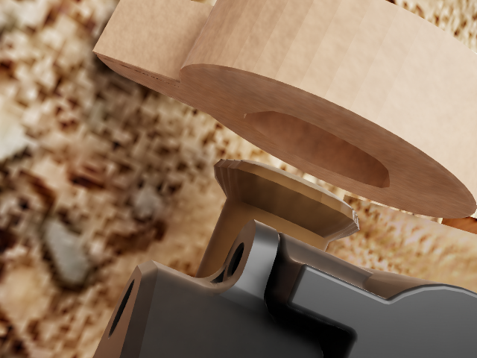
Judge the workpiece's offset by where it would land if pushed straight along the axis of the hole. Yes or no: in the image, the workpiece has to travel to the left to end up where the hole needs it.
No

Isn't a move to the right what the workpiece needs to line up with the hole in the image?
Yes

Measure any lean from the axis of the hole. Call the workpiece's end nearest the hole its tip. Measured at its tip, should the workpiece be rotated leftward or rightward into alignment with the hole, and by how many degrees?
Rightward, 3°

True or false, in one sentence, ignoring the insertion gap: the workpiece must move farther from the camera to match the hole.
True, it must move farther from the camera.

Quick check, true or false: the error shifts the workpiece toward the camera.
True

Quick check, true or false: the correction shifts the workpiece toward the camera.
False
